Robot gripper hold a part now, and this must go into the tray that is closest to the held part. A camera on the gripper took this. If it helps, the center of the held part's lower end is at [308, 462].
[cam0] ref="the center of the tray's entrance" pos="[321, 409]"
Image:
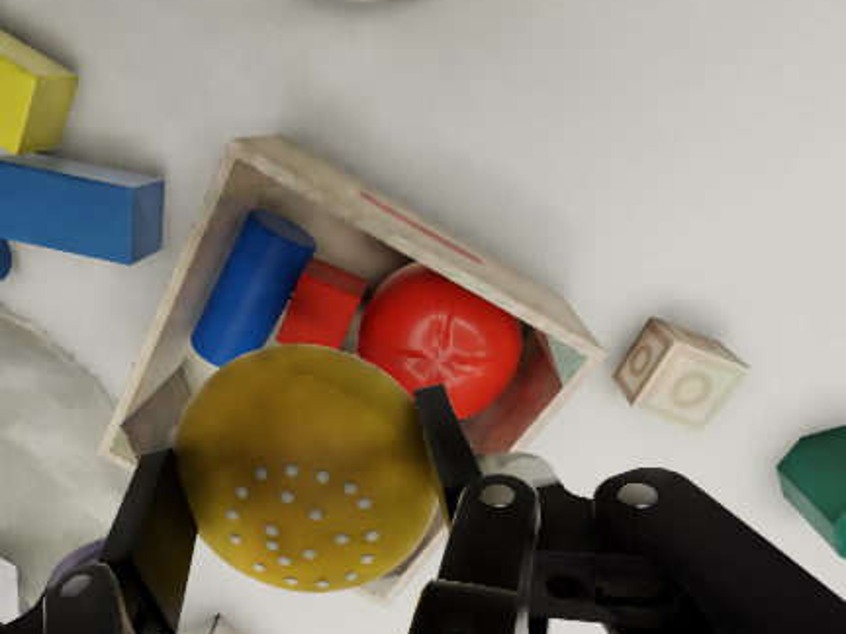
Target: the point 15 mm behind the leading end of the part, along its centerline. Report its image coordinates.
[296, 495]
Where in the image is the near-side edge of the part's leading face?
[348, 350]
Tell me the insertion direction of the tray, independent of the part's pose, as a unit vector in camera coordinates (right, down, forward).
[0.17, -0.41, 0.89]
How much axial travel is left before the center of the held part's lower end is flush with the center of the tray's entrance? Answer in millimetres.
55.4 mm
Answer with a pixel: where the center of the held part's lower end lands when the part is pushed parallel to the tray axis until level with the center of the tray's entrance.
[337, 376]
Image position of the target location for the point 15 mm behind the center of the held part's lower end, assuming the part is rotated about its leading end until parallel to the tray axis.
[296, 495]
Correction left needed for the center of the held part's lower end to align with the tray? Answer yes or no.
Yes
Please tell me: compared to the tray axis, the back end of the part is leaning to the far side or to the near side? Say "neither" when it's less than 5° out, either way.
neither
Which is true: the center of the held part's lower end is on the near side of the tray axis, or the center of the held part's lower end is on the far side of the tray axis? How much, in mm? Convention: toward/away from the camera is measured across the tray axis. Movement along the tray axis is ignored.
13.7 mm to the near side
